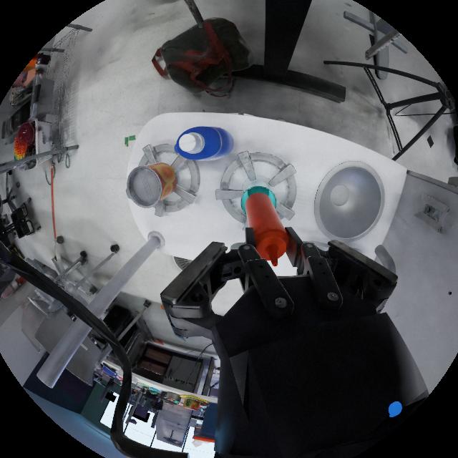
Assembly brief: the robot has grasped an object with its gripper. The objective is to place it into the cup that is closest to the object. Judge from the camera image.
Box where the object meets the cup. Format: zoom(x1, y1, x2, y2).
zoom(200, 170, 300, 270)
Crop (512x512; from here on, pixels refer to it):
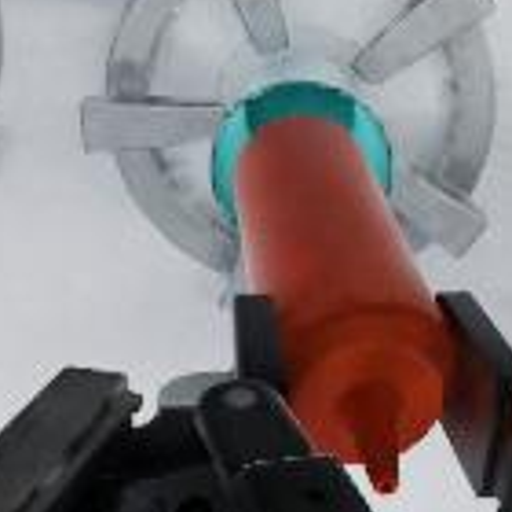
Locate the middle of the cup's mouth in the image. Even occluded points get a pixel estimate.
(301, 171)
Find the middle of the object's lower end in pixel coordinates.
(300, 178)
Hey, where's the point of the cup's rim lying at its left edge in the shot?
(213, 173)
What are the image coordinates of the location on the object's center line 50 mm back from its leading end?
(332, 280)
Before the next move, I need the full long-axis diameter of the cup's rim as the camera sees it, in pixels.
176 px
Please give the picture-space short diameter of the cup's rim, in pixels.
167 px
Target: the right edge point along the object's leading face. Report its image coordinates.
(367, 174)
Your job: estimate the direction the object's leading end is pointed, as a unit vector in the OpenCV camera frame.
[0.01, -0.53, 0.85]
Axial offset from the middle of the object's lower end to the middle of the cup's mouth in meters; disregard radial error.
Can't tell exactly at this size: about 0.0000 to 0.0180 m. A closer look would settle it.
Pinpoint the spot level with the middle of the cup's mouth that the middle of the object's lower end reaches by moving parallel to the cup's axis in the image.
(300, 173)
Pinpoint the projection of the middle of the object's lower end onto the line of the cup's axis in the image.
(301, 177)
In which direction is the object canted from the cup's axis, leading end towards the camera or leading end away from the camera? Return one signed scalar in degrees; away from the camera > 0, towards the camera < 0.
-7
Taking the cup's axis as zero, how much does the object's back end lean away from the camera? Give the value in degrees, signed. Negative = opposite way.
7
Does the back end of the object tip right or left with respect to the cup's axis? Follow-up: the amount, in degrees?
Right, 7°
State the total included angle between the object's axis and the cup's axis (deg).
10°
